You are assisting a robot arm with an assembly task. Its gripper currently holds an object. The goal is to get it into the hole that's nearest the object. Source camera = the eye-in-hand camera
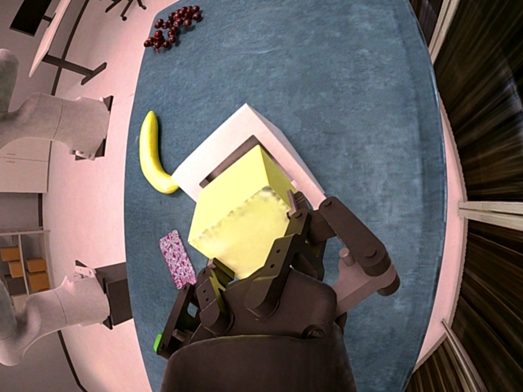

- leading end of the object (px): (252, 194)
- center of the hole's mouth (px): (249, 185)
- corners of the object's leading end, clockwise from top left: (198, 191), (258, 143), (303, 197), (247, 234)
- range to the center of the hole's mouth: 23.3 cm
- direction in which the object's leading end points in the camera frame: [-0.09, -0.52, 0.85]
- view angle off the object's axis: 31°
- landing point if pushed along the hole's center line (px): (251, 188)
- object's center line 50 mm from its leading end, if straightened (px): (255, 221)
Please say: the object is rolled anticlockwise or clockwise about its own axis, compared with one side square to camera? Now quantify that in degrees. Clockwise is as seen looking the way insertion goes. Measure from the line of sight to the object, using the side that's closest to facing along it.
anticlockwise, 34°
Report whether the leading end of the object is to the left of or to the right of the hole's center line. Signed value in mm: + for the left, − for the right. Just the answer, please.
-1.2
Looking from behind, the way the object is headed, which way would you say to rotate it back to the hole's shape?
Counterclockwise.
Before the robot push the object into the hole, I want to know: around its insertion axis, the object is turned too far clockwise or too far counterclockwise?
Too far clockwise
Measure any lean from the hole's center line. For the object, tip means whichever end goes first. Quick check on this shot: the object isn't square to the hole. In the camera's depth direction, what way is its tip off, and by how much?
Toward the camera, 7°
